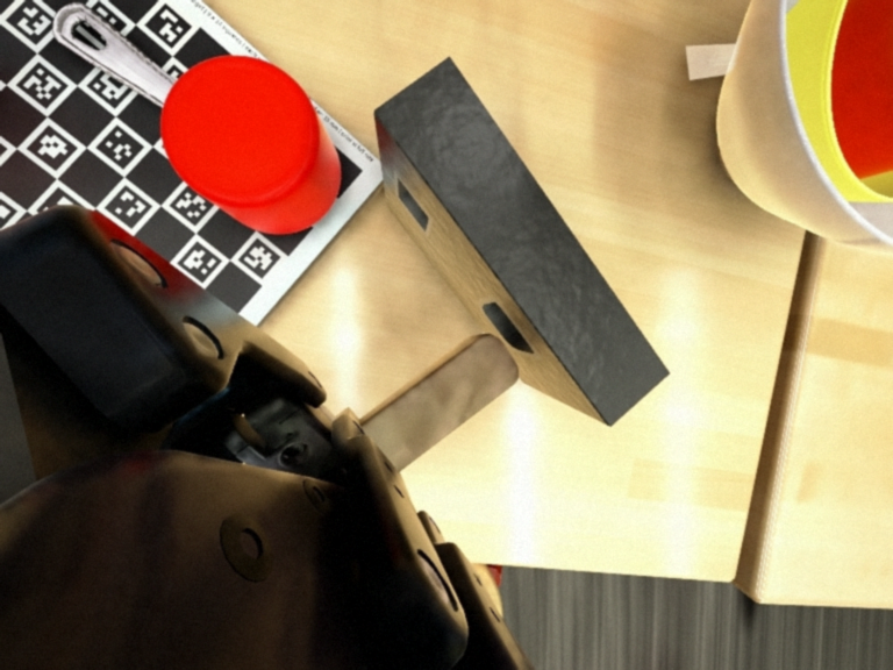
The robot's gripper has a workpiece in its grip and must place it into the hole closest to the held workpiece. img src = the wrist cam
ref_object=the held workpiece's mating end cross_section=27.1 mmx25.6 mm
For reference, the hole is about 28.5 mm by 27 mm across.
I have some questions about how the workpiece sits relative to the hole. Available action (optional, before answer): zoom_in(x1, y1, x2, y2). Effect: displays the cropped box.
zoom_in(360, 250, 580, 470)
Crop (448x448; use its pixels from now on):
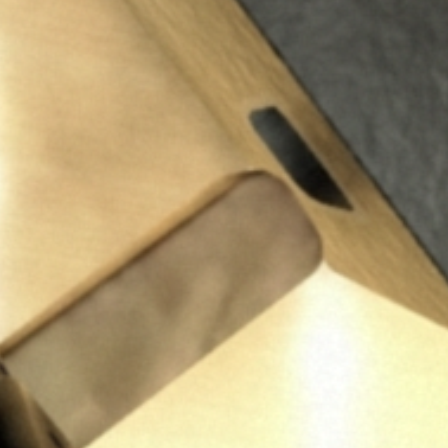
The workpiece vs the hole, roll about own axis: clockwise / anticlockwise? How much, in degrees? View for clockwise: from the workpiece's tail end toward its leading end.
clockwise, 2°
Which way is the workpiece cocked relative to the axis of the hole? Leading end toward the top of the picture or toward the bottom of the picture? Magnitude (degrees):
down, 1°
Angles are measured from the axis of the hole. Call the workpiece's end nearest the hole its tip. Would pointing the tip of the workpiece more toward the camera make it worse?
No
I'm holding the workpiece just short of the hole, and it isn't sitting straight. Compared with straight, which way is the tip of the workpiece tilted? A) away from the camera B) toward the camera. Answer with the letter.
A
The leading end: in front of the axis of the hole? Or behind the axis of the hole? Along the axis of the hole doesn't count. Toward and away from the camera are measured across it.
behind
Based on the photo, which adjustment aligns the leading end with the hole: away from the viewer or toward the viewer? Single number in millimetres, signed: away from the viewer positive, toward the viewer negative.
-5.5
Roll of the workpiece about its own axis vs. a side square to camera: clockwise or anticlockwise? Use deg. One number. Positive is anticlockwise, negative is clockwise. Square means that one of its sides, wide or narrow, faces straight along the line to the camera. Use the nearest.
-18
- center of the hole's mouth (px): (294,158)
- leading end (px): (277,206)
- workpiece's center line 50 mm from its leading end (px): (98,353)
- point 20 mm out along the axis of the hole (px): (224,216)
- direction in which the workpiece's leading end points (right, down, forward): [0.76, -0.57, 0.31]
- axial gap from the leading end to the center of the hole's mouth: 8.8 mm
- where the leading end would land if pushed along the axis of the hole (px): (306,181)
